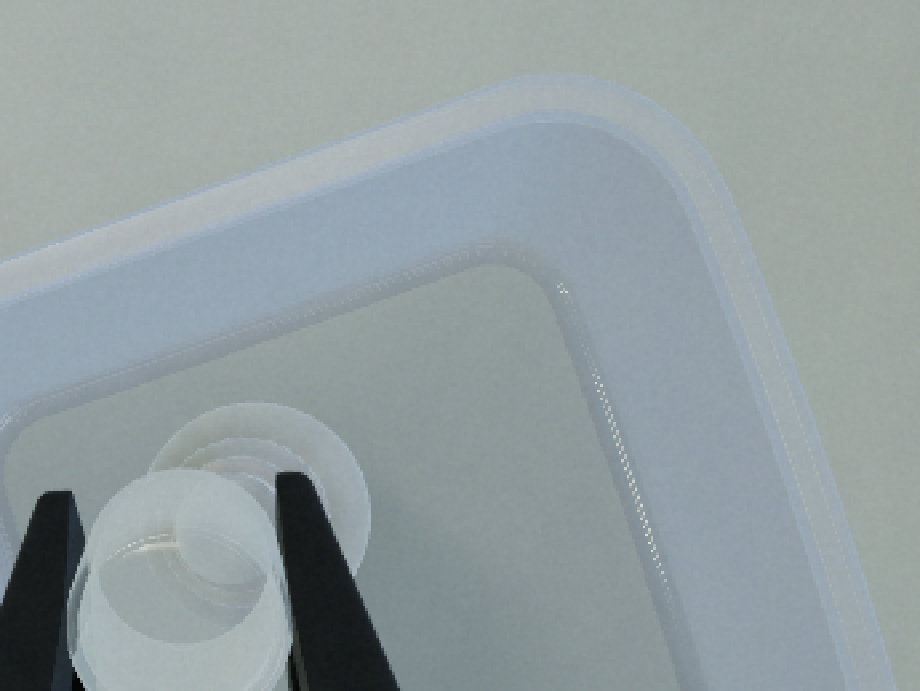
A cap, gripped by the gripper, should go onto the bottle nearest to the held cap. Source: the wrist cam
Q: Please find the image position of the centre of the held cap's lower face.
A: (182, 561)
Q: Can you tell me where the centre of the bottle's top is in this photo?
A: (229, 529)
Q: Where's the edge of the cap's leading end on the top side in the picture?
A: (182, 466)
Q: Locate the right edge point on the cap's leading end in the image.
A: (279, 558)
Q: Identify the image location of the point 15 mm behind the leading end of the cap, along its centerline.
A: (181, 598)
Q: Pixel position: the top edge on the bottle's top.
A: (229, 472)
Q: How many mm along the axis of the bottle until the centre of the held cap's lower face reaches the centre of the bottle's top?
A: Unclear when looking along the axis: roughly 1 to 19 mm. A side view would settle it.
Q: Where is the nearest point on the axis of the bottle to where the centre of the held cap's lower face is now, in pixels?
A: (220, 533)
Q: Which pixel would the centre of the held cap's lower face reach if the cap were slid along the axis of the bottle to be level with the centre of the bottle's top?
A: (194, 555)
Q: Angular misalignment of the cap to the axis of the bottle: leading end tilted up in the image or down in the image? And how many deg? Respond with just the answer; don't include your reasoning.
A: 11° up
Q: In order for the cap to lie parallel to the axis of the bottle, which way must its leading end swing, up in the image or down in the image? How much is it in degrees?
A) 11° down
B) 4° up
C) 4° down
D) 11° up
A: A
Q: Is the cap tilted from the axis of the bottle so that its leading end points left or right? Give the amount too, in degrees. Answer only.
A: 6° left
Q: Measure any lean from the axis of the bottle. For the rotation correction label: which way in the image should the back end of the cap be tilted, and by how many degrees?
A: Left, 6°
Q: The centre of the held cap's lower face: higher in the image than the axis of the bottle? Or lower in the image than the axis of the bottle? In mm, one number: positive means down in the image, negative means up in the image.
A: 3.1
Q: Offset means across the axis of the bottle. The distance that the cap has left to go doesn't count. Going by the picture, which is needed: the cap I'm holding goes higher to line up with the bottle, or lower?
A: higher
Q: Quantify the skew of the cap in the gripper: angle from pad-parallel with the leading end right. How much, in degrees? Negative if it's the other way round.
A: 0
